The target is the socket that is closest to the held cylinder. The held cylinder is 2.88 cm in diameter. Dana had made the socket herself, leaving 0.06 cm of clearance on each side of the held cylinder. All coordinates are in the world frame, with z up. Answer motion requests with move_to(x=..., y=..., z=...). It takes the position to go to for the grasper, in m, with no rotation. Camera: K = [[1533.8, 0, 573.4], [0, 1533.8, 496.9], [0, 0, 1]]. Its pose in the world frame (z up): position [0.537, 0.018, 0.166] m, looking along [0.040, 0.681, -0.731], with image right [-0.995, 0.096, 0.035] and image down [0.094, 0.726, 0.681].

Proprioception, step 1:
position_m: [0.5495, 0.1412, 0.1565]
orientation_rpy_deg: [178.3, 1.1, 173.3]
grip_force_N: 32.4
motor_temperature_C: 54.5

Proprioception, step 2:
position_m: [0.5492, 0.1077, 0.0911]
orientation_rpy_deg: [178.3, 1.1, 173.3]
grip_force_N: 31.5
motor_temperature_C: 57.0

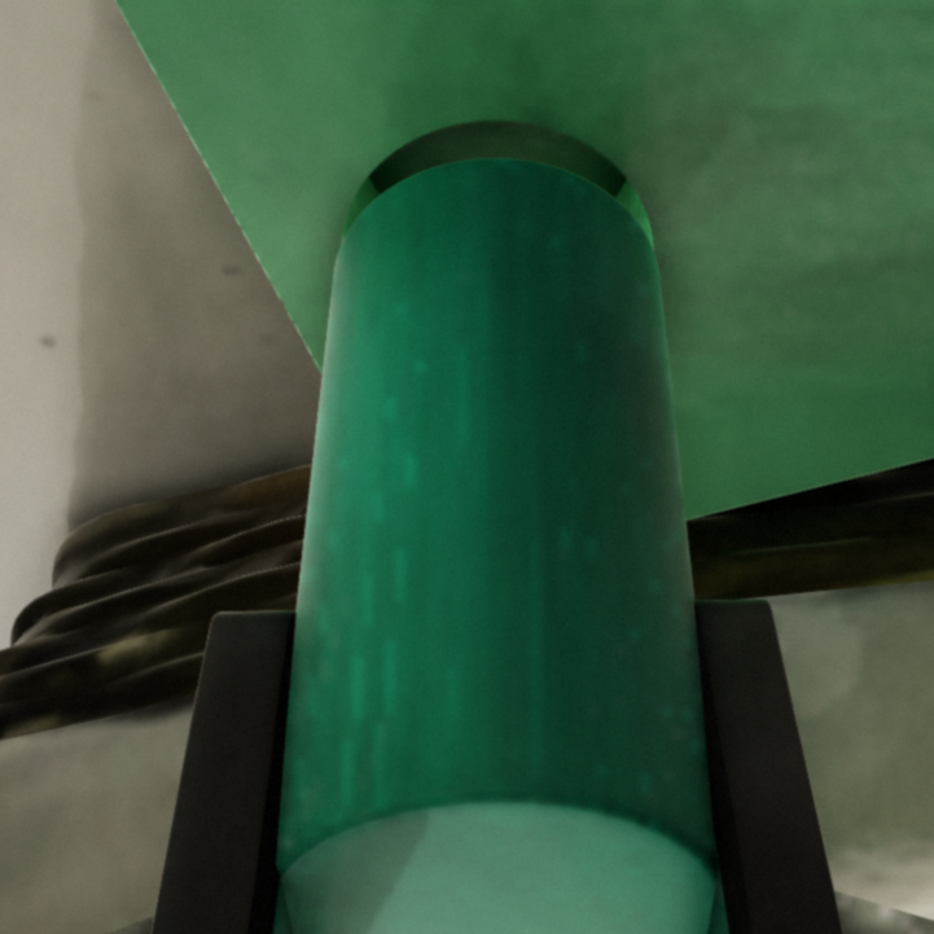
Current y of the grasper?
0.1077

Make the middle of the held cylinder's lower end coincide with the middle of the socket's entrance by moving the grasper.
move_to(x=0.5498, y=0.1123, z=0.0797)
